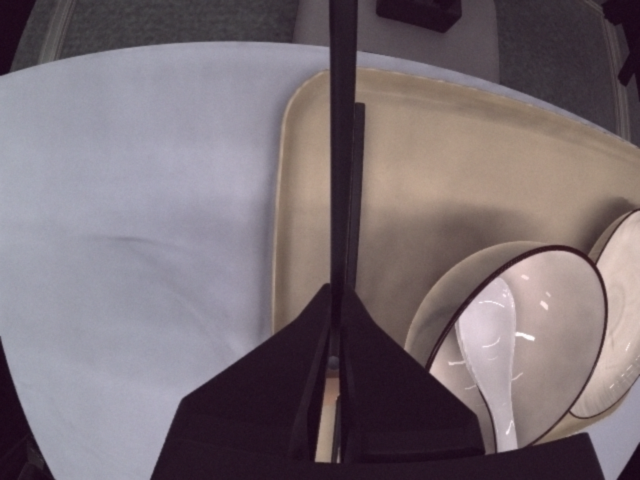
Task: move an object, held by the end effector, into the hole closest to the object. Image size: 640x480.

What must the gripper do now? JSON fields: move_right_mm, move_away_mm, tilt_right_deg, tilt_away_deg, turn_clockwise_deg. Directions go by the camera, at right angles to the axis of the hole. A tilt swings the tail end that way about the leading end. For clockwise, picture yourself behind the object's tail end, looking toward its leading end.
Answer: {"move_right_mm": 0.9, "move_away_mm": -2.8, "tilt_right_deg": 7, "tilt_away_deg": 2, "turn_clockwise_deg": 0}
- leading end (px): (334, 352)
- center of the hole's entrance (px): (333, 363)
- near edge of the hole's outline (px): (331, 369)
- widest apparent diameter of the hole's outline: 16 px
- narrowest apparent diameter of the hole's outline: 13 px
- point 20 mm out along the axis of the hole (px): (341, 339)
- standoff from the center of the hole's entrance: 3.9 mm
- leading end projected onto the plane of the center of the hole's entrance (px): (333, 357)
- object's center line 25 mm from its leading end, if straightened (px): (344, 320)
